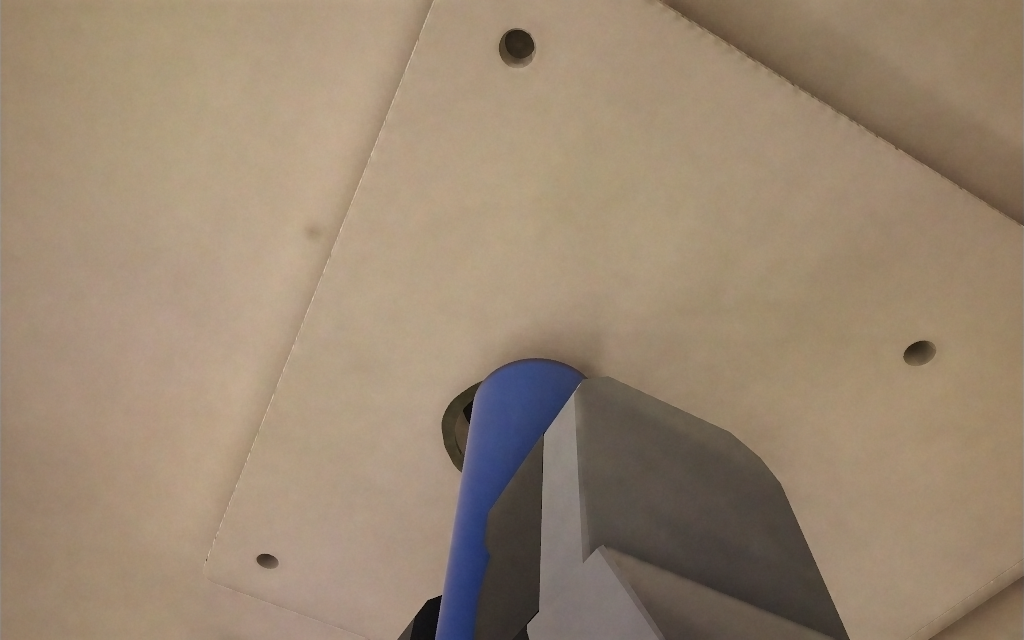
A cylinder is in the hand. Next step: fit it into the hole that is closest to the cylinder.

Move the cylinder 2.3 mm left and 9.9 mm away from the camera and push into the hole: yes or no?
Yes. It's already straight, so go ahead.
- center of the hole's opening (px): (517, 438)
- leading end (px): (536, 408)
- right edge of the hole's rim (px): (581, 442)
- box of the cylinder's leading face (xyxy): [473, 355, 601, 456]
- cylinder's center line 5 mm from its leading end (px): (536, 435)
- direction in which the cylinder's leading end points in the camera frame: [0.05, -0.51, 0.86]
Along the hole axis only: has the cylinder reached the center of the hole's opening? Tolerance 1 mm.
no
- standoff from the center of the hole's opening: 5.6 mm
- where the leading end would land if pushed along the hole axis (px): (538, 382)
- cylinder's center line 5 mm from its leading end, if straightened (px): (535, 434)
